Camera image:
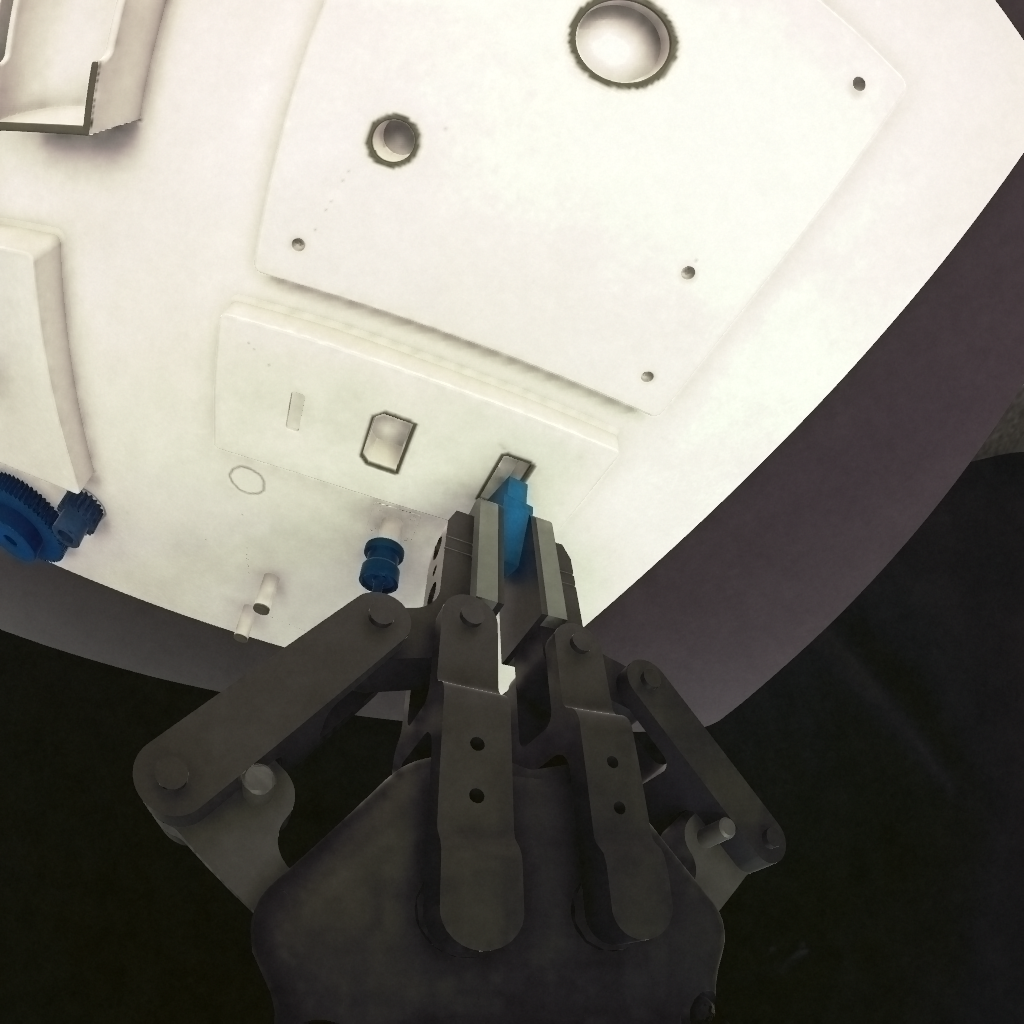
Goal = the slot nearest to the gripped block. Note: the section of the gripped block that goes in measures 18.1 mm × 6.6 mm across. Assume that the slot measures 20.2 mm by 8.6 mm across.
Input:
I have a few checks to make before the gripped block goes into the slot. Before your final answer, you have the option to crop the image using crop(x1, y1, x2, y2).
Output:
crop(450, 430, 560, 540)
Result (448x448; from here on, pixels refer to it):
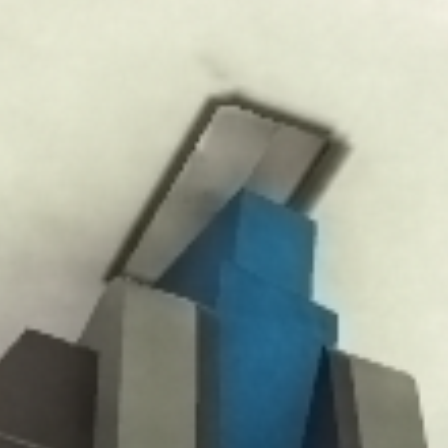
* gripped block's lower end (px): [217, 270]
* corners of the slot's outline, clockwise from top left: [221, 103], [332, 141], [219, 314], [116, 282]
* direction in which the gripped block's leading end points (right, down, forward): [0.07, -0.77, 0.63]
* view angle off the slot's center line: 45°
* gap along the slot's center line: 3.5 mm
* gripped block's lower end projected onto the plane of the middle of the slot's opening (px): [219, 235]
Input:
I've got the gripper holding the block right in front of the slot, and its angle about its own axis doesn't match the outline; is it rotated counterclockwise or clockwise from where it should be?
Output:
It's rotated 7° clockwise from where it should be.
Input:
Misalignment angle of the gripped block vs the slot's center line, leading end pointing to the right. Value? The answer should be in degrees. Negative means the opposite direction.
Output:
+3
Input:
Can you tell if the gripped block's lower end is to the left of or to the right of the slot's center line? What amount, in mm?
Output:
0.0 mm
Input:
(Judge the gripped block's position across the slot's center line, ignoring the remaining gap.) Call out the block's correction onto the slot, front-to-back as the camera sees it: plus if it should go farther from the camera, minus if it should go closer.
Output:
-2.2 mm
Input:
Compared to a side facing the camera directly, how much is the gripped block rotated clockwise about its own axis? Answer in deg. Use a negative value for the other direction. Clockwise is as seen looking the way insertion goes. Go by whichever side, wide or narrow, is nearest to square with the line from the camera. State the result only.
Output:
+26
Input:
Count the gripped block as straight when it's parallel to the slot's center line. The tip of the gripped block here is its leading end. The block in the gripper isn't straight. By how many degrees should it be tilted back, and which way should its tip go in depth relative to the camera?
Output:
3°, tip away from the camera
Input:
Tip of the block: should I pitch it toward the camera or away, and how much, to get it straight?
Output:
Away, 3°
